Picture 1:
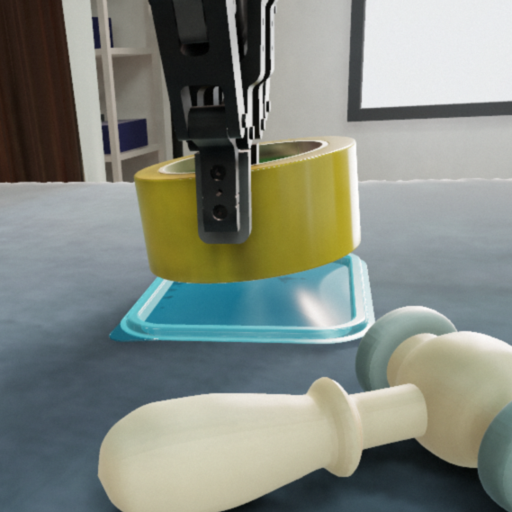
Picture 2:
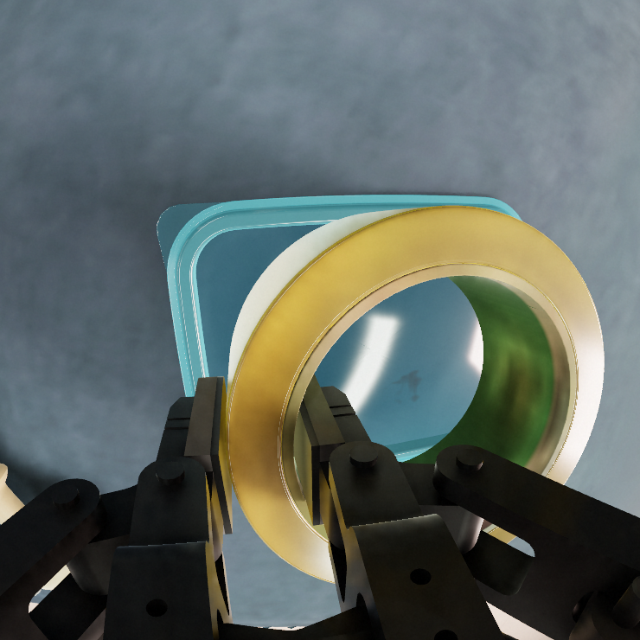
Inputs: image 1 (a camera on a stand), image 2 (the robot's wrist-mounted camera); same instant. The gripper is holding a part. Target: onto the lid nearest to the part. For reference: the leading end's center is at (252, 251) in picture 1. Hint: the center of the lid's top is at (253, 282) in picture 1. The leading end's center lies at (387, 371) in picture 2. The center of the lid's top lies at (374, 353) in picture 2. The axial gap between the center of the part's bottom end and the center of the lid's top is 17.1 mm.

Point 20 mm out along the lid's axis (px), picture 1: (253, 245)
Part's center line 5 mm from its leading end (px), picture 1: (250, 242)
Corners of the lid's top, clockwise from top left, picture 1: (177, 251), (359, 248), (371, 331), (114, 327)
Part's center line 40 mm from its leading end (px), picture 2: (438, 422)
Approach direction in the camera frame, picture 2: [-0.22, -0.32, 0.92]
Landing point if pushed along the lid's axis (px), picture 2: (371, 352)
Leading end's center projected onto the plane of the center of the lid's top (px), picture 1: (252, 283)
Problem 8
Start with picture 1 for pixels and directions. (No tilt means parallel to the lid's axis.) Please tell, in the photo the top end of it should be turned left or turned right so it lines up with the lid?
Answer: right
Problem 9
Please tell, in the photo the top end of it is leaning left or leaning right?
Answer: left
